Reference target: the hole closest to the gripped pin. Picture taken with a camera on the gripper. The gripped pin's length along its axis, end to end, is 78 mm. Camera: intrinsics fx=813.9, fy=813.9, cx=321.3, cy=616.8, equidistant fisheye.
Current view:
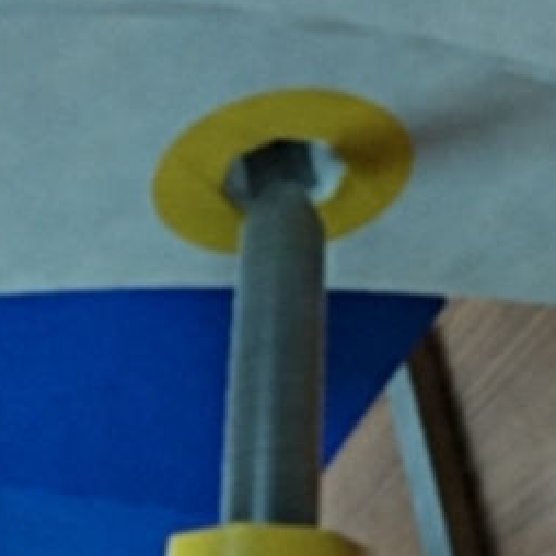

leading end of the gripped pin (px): (286, 192)
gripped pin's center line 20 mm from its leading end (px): (277, 370)
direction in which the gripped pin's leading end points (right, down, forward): [0.02, -0.98, 0.17]
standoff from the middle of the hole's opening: 1.8 mm
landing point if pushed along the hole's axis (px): (283, 179)
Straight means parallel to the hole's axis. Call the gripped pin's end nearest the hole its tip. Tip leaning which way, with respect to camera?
Away from the camera.
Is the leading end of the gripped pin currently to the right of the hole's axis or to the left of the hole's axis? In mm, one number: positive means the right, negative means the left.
-0.1
